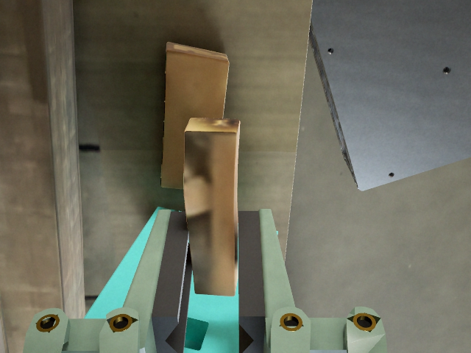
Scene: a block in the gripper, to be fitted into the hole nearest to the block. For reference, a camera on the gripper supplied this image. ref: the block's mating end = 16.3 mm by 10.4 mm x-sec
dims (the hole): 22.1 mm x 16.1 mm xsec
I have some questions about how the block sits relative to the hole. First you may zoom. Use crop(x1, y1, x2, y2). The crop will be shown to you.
crop(40, 113, 280, 353)
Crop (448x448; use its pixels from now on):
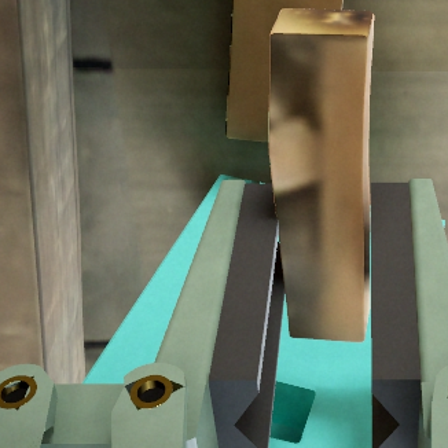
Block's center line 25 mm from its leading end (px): x=326, y=233
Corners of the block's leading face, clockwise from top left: x=297, y=303, x=371, y=310, x=364, y=346, x=287, y=338
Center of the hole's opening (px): x=261, y=405
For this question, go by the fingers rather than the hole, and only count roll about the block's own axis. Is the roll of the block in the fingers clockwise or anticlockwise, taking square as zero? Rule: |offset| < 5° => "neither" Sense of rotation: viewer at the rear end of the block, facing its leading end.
Clockwise
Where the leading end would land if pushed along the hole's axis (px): x=321, y=407
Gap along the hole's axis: 25.0 mm
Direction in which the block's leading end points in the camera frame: [0.01, 0.84, 0.54]
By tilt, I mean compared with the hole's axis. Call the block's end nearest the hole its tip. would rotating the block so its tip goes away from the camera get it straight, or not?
no
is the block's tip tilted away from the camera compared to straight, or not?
yes
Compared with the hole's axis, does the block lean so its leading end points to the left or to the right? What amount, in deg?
6° right
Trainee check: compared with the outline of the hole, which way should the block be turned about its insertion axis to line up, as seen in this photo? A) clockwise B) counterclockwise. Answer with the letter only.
A
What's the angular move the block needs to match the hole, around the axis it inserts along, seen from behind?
4 degrees clockwise
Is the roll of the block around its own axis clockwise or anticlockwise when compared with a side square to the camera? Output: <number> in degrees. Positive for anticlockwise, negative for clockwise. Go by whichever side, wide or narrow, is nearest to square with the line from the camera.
-12
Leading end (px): x=330, y=324
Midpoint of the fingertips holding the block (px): x=327, y=230
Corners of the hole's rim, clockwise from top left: x=227, y=368, x=318, y=390, x=298, y=444, x=201, y=421
